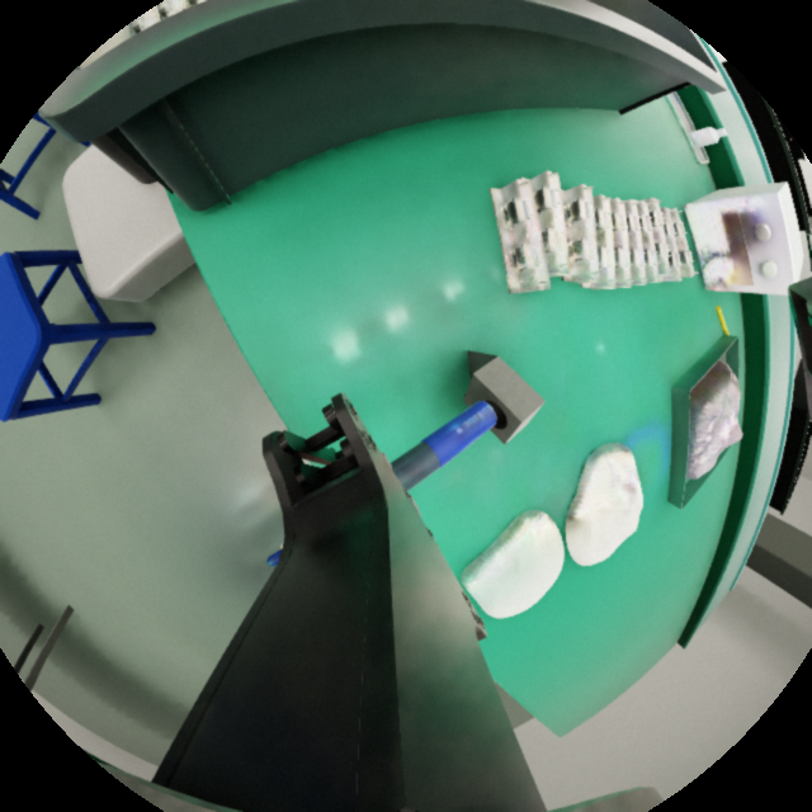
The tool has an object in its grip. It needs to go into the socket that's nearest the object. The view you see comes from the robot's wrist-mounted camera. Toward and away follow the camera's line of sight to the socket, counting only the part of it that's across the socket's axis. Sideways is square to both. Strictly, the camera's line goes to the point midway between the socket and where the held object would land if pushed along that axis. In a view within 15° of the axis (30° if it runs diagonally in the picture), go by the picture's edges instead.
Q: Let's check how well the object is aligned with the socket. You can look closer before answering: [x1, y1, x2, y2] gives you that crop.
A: [380, 380, 520, 520]
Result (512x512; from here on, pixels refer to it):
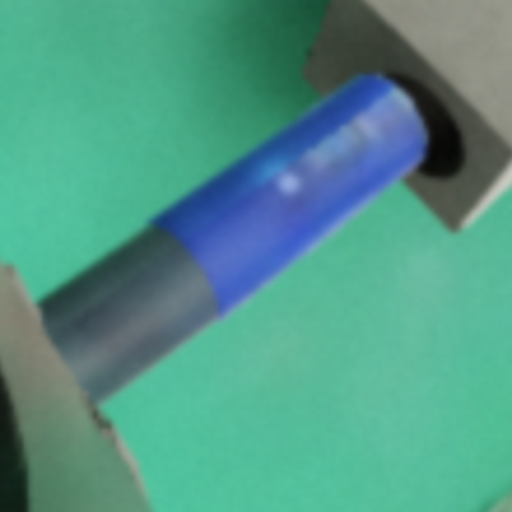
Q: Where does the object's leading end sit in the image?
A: [391, 116]
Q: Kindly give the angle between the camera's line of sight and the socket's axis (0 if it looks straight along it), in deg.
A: 57°
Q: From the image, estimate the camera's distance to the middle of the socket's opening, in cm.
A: 20.0 cm
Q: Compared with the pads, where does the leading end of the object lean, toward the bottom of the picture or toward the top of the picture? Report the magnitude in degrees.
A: Up, 1°
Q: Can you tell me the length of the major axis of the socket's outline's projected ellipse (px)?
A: 124 px
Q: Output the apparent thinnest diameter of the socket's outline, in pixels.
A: 67 px
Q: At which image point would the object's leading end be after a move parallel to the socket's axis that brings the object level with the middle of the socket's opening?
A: [430, 85]
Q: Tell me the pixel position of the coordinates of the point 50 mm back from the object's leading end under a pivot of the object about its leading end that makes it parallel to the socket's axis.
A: [143, 305]
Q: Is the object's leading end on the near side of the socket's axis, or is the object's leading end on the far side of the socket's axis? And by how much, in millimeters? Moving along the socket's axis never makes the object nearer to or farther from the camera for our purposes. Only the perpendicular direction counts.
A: Near side, 11 mm
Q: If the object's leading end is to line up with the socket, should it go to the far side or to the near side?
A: Far side
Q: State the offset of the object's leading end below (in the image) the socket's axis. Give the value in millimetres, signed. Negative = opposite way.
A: -4
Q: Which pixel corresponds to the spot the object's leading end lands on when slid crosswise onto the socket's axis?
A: [379, 157]
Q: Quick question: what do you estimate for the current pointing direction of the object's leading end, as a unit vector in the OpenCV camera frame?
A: [0.79, -0.51, 0.34]
